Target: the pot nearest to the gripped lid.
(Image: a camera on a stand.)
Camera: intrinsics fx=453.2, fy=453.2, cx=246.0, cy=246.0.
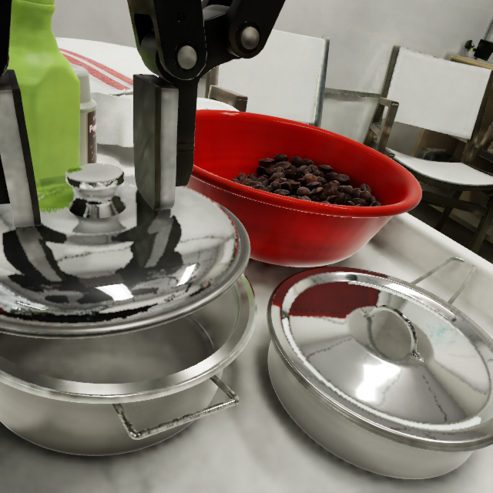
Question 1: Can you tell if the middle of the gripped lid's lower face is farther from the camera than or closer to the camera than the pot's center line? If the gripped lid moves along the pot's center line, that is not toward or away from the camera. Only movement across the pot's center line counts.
Closer

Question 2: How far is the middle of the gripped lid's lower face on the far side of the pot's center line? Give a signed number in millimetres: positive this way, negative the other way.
-5
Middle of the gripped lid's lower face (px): (100, 240)
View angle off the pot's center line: 53.9 degrees
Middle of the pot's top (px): (115, 284)
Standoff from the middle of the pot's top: 20 mm
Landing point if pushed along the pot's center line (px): (97, 292)

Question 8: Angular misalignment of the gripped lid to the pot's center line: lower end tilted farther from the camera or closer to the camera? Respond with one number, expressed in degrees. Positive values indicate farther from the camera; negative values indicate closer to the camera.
-1.8

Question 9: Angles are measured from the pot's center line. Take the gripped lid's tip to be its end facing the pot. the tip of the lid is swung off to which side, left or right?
right

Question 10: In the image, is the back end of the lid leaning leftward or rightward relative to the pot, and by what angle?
Leftward, 6.2°
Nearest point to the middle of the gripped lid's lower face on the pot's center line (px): (119, 234)
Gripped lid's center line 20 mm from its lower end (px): (96, 180)

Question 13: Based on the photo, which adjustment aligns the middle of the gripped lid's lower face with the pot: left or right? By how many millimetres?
Right, 6 mm
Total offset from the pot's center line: 8 mm
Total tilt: 6.4 degrees
